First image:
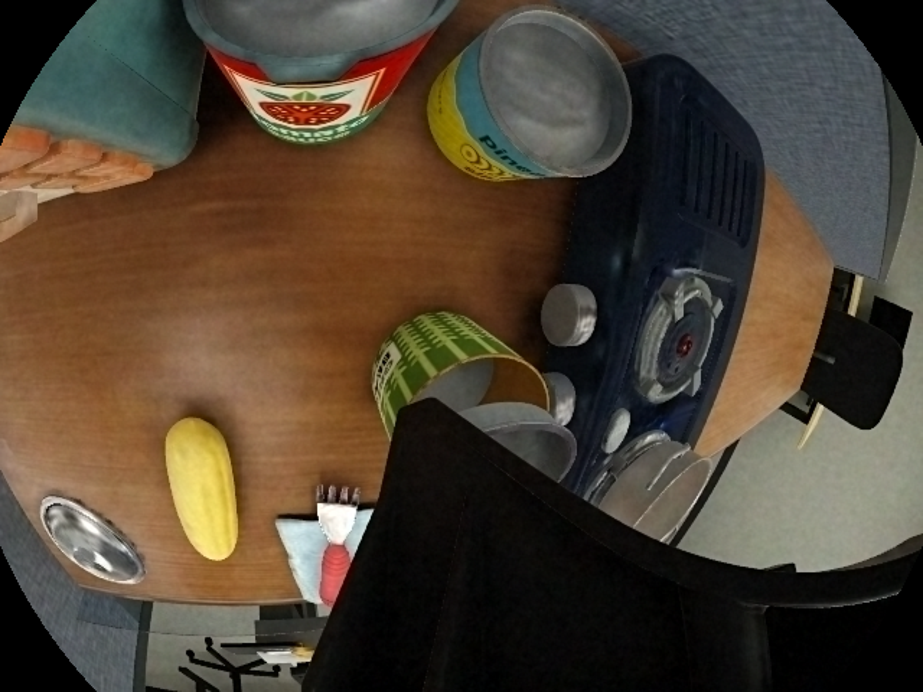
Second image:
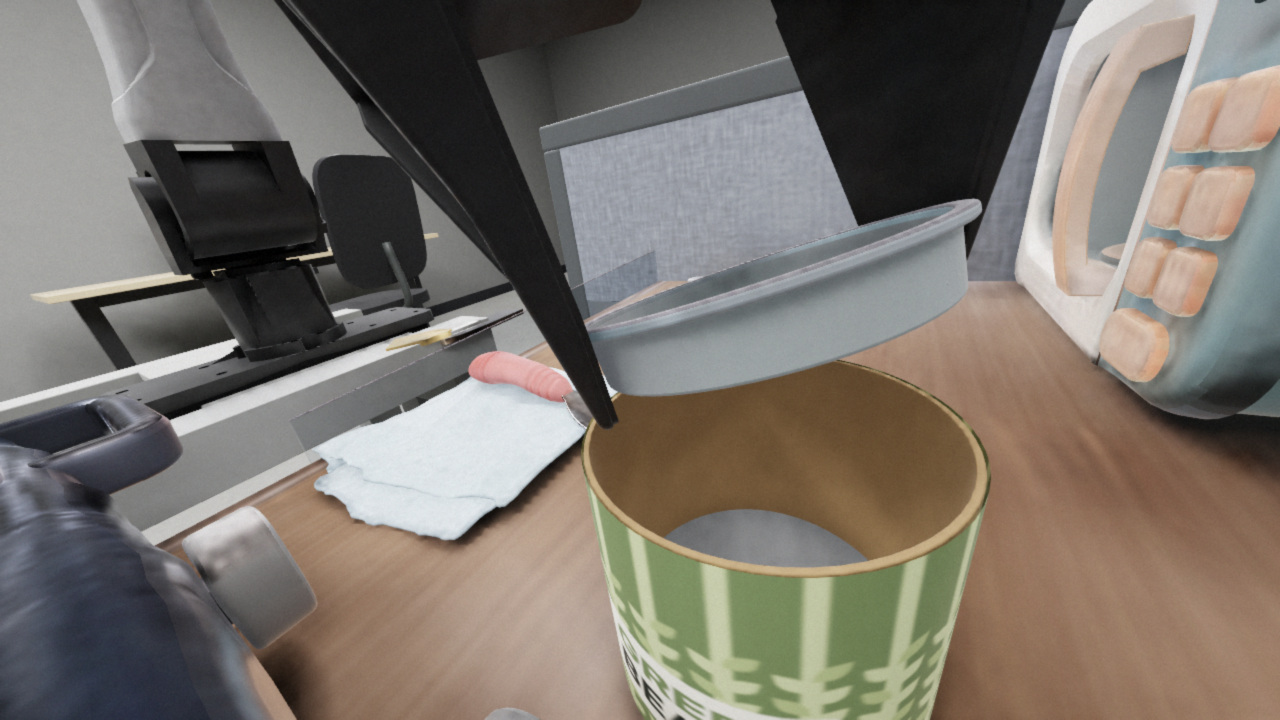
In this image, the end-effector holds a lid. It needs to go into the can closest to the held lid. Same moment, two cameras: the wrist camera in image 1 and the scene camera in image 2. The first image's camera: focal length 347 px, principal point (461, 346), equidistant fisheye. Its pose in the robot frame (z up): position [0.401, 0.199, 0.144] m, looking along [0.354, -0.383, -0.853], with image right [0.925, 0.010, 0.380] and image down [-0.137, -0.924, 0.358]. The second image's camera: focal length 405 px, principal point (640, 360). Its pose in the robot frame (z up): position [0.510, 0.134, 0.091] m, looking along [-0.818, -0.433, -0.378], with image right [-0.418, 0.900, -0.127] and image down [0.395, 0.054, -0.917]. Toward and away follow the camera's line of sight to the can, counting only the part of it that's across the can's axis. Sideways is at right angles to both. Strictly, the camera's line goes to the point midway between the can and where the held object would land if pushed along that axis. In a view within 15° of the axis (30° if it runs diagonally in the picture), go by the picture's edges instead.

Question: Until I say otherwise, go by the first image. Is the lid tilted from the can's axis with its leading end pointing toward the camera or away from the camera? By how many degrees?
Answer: 11° toward
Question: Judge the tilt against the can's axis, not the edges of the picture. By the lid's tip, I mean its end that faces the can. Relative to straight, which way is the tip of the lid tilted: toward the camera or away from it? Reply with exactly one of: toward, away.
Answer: toward
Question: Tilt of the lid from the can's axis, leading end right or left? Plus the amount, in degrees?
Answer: 11° right
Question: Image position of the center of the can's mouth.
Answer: (479, 432)
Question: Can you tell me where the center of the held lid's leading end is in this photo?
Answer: (475, 462)
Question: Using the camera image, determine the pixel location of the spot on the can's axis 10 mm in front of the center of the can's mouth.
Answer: (491, 448)
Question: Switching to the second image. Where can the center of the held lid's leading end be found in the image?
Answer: (761, 329)
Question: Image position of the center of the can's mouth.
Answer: (758, 420)
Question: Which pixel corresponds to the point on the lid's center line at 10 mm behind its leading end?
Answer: (746, 275)
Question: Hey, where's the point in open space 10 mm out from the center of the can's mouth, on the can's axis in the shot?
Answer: (757, 369)
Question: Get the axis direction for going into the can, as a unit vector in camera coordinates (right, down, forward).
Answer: [0.13, 0.92, 0.38]
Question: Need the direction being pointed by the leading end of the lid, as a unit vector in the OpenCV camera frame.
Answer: [0.33, 0.93, 0.18]
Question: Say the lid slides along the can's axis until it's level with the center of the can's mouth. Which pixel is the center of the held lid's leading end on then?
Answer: (762, 399)
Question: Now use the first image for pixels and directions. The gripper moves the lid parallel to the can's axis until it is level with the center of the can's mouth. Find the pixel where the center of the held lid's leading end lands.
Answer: (458, 438)
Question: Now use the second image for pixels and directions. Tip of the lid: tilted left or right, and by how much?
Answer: Right by 14°
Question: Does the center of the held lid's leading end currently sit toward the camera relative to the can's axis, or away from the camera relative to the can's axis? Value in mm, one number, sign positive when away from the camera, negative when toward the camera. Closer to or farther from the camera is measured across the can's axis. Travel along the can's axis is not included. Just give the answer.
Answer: 8
